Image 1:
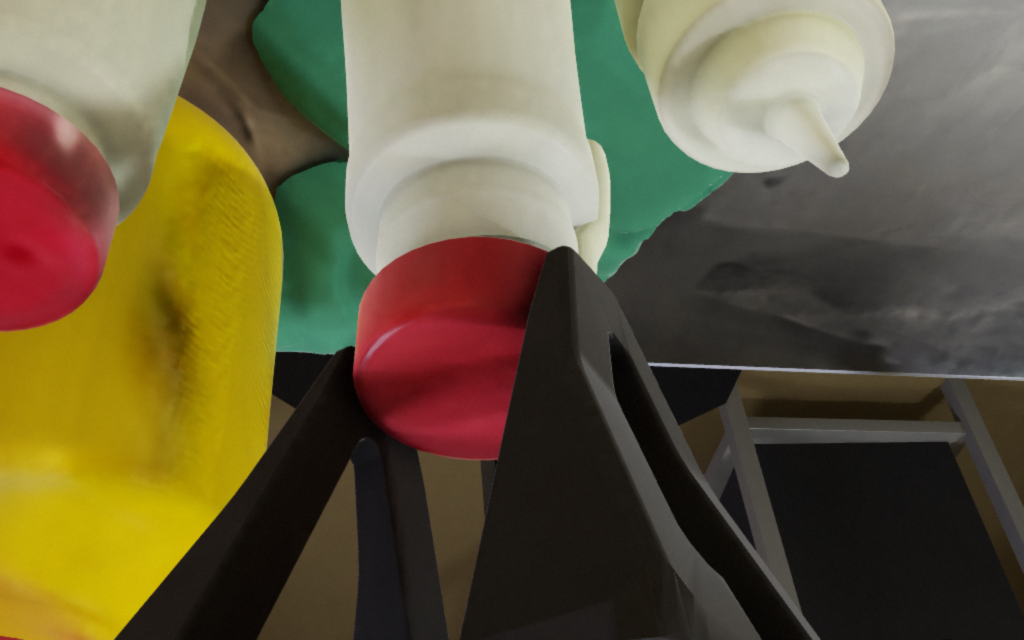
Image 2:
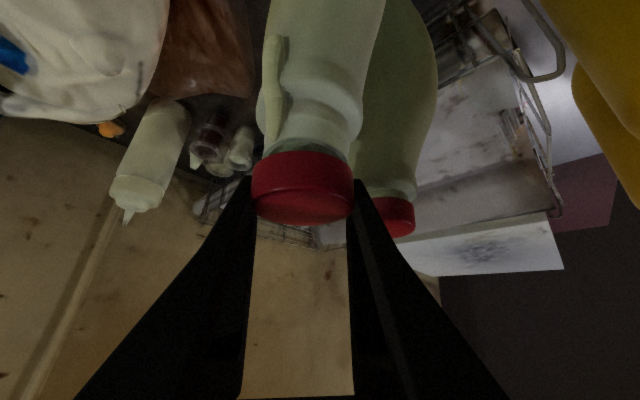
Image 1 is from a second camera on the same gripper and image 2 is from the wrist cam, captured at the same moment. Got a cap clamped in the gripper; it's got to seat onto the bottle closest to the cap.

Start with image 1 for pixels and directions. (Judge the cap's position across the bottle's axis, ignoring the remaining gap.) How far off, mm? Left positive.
1 mm
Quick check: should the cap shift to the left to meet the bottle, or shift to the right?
It should shift to the right.
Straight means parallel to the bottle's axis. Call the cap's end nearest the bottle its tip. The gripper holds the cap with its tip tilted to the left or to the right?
The tip is tilted to the right.
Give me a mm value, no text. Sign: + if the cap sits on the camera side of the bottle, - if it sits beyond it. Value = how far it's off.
1
